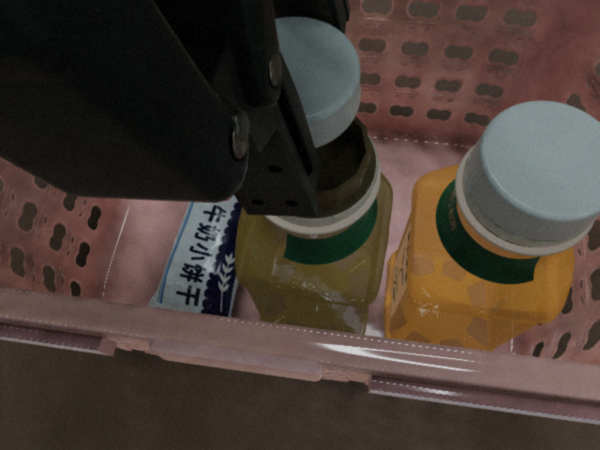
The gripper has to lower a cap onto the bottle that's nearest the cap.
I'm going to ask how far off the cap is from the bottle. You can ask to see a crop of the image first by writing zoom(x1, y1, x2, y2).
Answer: zoom(180, 0, 450, 270)
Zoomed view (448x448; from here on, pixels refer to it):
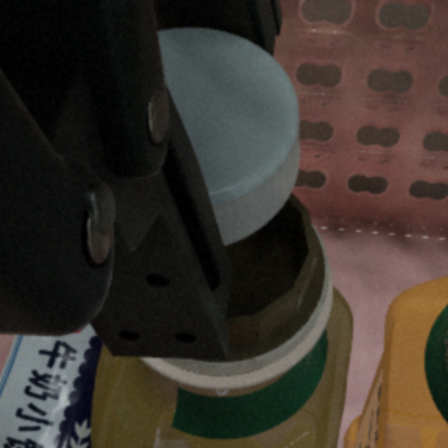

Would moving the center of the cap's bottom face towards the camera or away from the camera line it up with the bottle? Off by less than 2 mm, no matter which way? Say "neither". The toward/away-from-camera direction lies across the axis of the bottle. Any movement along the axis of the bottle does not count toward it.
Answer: towards

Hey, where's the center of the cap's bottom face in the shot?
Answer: (188,159)

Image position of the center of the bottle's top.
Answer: (220,241)

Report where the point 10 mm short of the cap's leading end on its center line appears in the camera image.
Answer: (184,121)

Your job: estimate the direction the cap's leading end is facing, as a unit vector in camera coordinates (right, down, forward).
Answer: [0.06, 0.42, 0.91]

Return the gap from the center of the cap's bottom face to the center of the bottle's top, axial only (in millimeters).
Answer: 3 mm

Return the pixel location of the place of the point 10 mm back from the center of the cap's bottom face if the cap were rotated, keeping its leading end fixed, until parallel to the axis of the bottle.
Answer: (185,122)

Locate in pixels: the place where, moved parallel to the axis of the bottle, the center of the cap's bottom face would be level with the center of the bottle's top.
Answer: (189,170)
